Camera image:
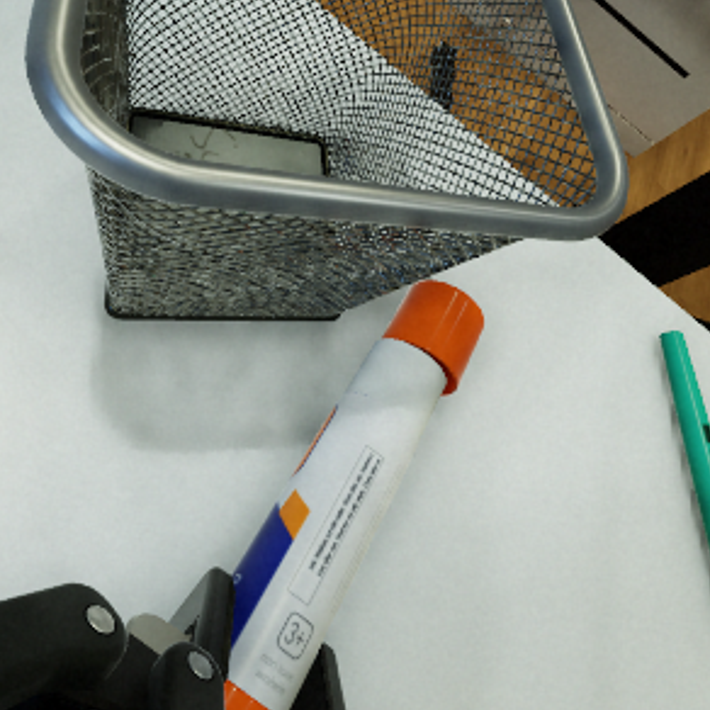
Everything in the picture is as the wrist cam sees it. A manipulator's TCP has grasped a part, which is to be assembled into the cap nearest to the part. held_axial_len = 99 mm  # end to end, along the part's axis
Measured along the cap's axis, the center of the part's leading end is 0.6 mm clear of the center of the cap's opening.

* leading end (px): x=408, y=365
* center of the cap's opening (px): x=415, y=368
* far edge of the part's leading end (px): x=401, y=381
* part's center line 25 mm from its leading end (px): x=368, y=438
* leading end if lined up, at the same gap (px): x=415, y=370
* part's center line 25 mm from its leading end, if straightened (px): x=371, y=440
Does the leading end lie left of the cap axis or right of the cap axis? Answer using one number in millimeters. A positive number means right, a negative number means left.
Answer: -2.3
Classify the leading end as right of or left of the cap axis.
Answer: left
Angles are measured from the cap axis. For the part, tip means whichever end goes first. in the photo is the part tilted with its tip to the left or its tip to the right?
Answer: right
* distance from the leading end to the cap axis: 2.4 mm
